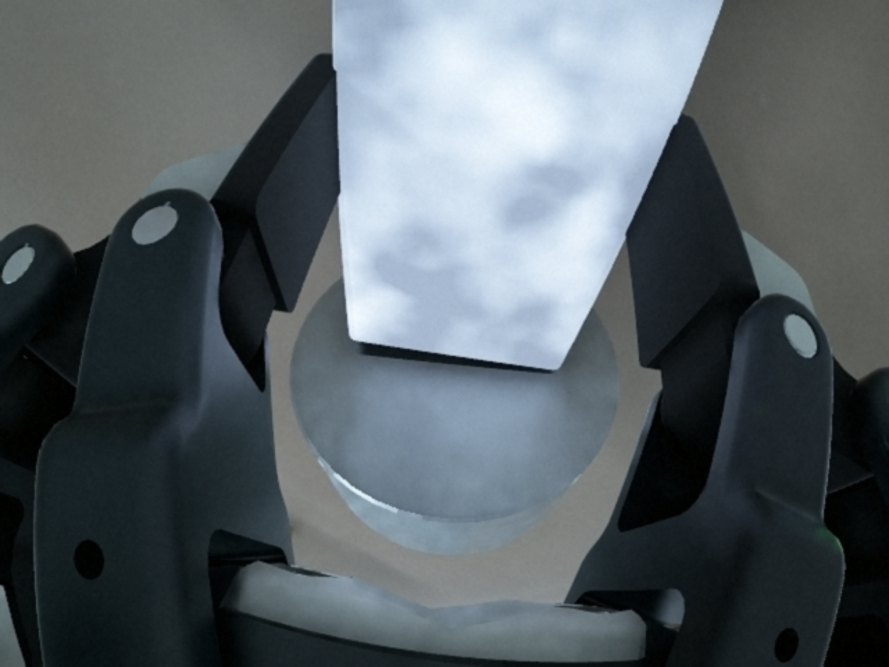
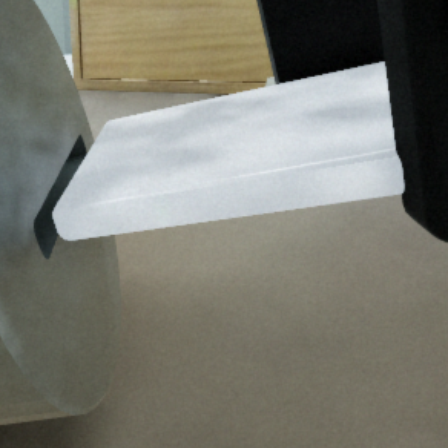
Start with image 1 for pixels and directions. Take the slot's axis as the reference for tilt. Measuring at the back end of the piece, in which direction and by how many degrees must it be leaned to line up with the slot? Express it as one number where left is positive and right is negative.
+5°
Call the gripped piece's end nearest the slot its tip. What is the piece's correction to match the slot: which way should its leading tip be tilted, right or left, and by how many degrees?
Right, 5 degrees
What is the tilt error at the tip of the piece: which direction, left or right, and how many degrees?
Left, 5°
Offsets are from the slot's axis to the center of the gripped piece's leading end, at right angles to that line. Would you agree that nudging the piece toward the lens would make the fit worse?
Yes
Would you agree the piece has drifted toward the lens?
Yes
